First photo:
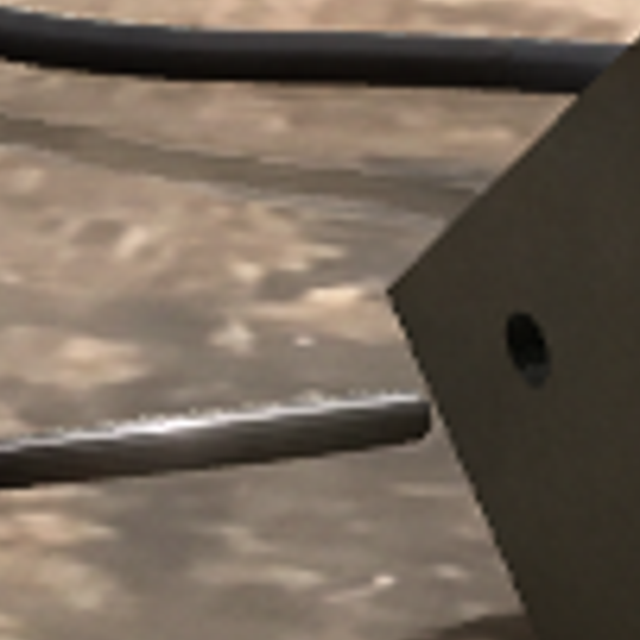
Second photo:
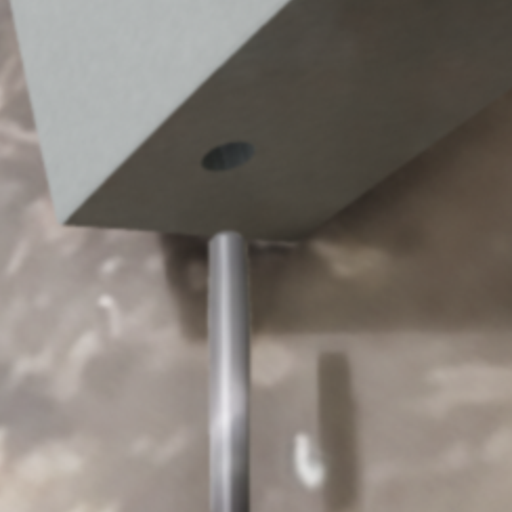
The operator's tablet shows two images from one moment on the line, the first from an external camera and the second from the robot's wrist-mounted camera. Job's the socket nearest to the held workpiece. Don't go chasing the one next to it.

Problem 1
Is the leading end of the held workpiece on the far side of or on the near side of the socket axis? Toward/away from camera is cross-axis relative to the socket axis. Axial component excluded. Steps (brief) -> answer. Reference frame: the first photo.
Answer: The first photo: leading end at (427, 413), socket at (527, 348)
The second photo: leading end at (228, 236), socket at (228, 156)
Let g be the gap along the axis, d the offset away from the first photo's camera, and s the offset downward in the first photo
s ≈ 2.6 mm
In the first photo it looks 9.0 mm out along the axis: 0.89 g + 0.46 d = 9.0
In the second photo it looks -2.7 mm across the axis (right is positive): -0.85 d + 0.52 s = -2.7
Solving: g = 7.6 mm, d = 4.8 mm
Answer: far side
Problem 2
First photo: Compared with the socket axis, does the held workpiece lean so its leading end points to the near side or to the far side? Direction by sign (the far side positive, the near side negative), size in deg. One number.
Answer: -10
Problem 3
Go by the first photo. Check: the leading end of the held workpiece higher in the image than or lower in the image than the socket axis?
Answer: lower
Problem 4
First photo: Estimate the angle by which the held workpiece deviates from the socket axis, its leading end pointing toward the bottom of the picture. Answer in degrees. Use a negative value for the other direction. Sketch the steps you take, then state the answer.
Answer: Leading end at (427, 413)
30 mm back along its center line: (56, 460)
If it were straight, that would be at (92, 516)
The difference has a component of 64.7 px toward the top of the picture
At about 12.85 px/mm, that's 64.7 / 12.85 = 5.0 mm
Its rear end leans asin(5.0 / 30) = 10° that way, so its leading end points toward the bottom of the picture
Answer: 10
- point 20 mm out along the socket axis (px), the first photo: (307, 415)
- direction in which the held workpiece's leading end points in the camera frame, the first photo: [0.91, -0.12, 0.39]
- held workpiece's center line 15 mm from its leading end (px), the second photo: (230, 356)
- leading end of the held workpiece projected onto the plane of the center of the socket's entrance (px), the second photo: (211, 180)
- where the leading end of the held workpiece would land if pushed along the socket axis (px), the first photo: (510, 388)
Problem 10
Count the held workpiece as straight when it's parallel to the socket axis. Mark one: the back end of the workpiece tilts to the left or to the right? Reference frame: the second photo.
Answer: left
